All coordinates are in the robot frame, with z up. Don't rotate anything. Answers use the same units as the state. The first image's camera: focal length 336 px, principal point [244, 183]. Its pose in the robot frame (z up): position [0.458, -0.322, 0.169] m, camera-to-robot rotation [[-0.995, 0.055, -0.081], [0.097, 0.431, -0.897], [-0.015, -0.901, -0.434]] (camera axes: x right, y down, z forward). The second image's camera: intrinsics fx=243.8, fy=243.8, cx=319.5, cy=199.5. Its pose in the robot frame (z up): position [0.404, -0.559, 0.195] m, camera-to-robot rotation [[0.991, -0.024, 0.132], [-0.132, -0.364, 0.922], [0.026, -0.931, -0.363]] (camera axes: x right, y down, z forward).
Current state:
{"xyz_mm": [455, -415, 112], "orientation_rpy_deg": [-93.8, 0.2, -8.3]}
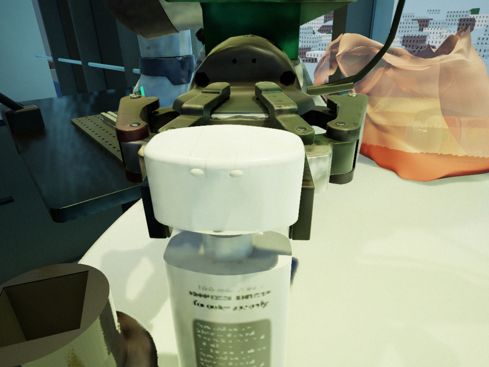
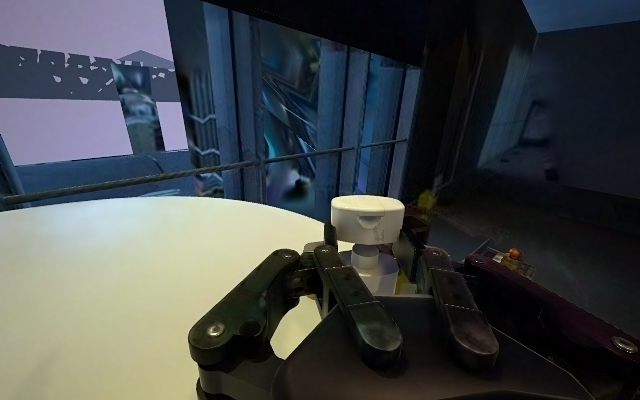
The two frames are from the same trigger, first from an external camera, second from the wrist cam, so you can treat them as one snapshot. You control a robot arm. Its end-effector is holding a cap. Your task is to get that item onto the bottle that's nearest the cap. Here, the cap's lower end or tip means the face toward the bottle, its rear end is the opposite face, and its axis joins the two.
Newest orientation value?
[-93.8, 0.2, -8.3]
